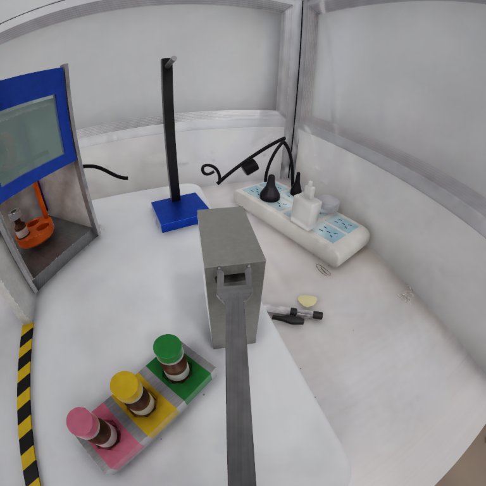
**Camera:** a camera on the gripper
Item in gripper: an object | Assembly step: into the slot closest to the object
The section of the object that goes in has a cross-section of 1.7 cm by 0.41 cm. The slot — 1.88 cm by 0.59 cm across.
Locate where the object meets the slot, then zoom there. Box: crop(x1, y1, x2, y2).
crop(170, 220, 330, 380)
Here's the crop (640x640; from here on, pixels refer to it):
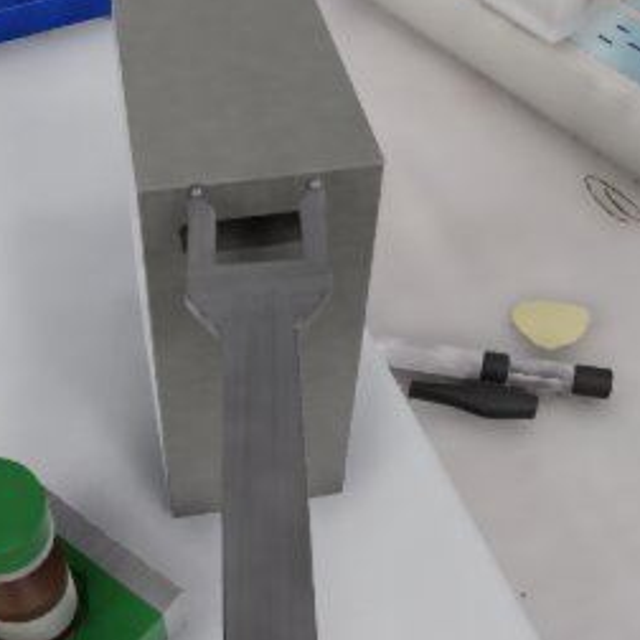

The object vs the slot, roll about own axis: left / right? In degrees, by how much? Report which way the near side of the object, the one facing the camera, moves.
left, 5.0°

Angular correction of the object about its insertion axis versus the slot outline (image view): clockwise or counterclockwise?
clockwise

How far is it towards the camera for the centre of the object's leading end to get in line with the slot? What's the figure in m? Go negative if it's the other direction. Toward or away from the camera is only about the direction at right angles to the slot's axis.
-0.0104

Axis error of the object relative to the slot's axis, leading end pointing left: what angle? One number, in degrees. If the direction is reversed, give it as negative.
-9.2

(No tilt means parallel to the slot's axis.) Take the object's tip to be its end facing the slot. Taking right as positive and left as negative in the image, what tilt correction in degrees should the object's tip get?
-9.2°

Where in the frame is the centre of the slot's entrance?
[248, 232]

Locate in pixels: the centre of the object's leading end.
[256, 184]

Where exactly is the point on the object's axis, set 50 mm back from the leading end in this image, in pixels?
[267, 554]

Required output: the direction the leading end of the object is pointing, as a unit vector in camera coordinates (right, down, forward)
[-0.04, -0.60, 0.80]

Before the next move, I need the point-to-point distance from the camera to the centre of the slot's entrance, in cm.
13.3 cm

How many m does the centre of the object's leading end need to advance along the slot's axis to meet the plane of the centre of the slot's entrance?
0.0024 m

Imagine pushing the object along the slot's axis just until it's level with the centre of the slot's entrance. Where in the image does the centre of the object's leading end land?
[252, 171]

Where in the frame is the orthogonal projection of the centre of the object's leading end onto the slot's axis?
[252, 245]

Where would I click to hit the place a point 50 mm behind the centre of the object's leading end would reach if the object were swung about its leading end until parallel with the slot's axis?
[356, 544]
